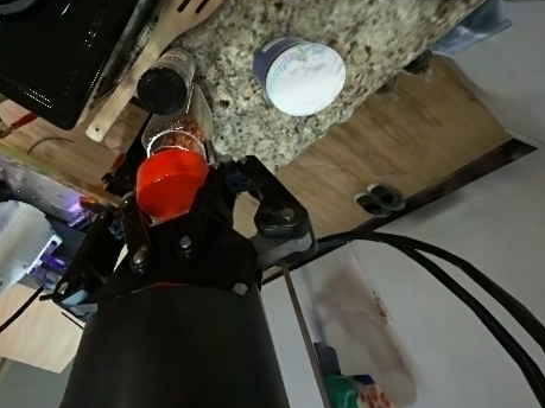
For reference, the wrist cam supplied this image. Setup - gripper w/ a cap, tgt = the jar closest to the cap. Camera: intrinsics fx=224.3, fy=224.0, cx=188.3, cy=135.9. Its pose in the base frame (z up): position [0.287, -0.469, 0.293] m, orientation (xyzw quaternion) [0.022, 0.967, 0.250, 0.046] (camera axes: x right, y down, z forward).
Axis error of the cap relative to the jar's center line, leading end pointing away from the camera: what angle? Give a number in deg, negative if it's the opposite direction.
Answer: -9.3
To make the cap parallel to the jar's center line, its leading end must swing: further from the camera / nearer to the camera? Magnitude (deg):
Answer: 9.3° further
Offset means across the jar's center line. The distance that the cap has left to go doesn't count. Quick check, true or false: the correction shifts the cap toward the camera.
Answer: False
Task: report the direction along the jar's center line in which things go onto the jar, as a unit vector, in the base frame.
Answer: [0.00, 0.00, -1.00]
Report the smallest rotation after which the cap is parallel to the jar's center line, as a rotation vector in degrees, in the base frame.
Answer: [13, 12, 0]
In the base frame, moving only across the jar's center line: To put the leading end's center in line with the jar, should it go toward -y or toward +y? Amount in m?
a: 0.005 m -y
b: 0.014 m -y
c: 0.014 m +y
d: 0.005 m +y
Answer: d
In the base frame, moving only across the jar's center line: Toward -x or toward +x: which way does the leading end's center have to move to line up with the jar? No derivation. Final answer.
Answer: +x
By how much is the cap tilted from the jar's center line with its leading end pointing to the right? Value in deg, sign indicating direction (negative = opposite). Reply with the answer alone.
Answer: -14.6
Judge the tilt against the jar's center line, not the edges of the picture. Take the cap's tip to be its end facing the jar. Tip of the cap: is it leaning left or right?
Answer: Left.
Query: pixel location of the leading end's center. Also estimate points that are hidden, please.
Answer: (174, 175)
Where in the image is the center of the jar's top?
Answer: (173, 170)
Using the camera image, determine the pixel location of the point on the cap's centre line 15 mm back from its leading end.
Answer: (175, 190)
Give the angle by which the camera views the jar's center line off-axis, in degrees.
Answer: 38.7
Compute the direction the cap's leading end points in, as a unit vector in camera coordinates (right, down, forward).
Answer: [-0.14, -0.65, 0.75]
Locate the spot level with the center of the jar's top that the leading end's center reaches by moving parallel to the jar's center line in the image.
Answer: (175, 166)
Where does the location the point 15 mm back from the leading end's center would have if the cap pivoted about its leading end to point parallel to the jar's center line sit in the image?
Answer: (171, 188)
